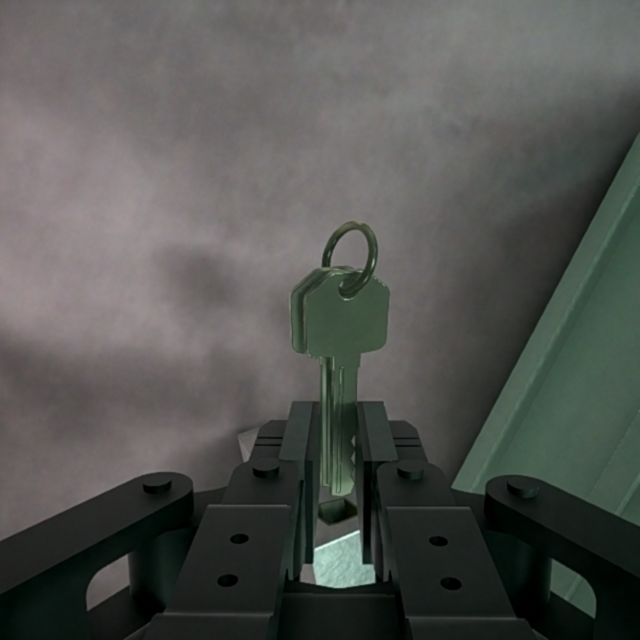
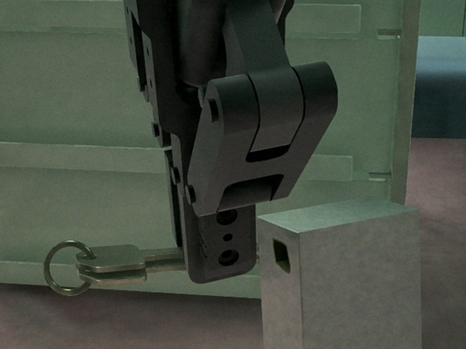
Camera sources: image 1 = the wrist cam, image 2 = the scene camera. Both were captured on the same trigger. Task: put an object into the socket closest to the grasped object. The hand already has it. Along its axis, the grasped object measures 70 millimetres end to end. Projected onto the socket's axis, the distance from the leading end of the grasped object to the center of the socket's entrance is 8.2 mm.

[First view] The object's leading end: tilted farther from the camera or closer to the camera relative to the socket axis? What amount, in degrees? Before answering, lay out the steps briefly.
If it were straight, the object would be seen about 54° from end-on
It's seen about 53° from end-on
Its tail end leans 54 - 53 = 1° closer to the camera, so its leading end points farther from the camera
So: Farther, 1°
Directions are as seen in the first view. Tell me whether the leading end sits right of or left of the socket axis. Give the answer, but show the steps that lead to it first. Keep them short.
Leading end at (335, 490), socket at (335, 510)
Gap along the axis ≈ 8.2 mm
Pushed straight in, it lands at (340, 516)
Its miss has a component of 3.7 px right
Scale that way ≈ 3.77 px/mm
Offset = 3.7 / 3.77 = 1.0 mm
So: Right
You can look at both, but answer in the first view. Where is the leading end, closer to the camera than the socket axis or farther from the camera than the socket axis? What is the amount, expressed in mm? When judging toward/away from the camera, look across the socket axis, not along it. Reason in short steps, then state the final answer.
The first view: leading end at (335, 490), socket at (335, 510)
The second view: leading end at (259, 252), socket at (281, 255)
Let g be the gap along the axis, d the offset away from the first view's camera, and s the offset to the right in the first view
s ≈ 1.0 mm
In the first view it looks 4.9 mm out along the axis: 0.79 g + 0.62 d = 4.9
In the second view it looks -2.6 mm across the axis (down is positive): 0.8 d - 0.6 s = -2.6
Solving: g = 8.2 mm, d = -2.5 mm
So: Closer, 2.5 mm
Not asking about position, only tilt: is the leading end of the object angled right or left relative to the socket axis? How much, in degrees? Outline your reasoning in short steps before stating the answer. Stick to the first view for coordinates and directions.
Leading end at (335, 490)
50 mm back along its center line: (338, 310)
If it were straight, that would be at (306, 311)
The difference has a component of 32.3 px right
At about 4.36 px/mm, that's 32.3 / 4.36 = 7.4 mm
Its tail end leans asin(7.4 / 50) = 9° that way, so its leading end points left
So: Left, 9°
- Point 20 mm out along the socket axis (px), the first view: (324, 447)
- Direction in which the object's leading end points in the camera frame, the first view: [0.00, 0.92, 0.38]
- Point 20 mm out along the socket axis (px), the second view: (228, 266)
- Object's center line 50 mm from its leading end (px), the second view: (109, 264)
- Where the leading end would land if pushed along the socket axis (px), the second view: (280, 248)
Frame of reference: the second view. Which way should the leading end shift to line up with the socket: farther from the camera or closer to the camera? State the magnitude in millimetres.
Farther, 0.7 mm
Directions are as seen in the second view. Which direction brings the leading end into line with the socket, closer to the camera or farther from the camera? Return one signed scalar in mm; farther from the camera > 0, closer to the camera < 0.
0.7
